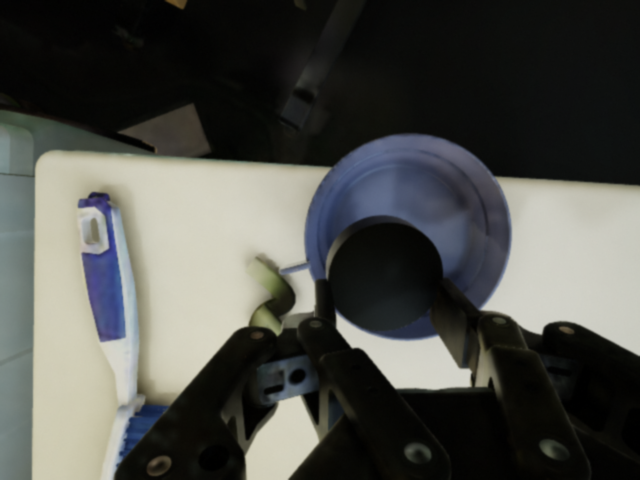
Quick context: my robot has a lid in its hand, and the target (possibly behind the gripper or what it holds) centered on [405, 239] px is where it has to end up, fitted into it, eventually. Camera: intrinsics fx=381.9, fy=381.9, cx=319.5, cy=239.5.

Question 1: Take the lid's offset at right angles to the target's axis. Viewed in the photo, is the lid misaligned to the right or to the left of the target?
Left

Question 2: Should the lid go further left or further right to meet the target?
right

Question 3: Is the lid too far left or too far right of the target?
left

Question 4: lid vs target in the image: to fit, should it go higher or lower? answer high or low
high

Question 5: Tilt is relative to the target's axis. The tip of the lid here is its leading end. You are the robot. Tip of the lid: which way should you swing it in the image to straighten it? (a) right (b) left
a

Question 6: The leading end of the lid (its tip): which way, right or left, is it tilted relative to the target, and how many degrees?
Left, 10°

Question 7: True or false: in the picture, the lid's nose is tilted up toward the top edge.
True
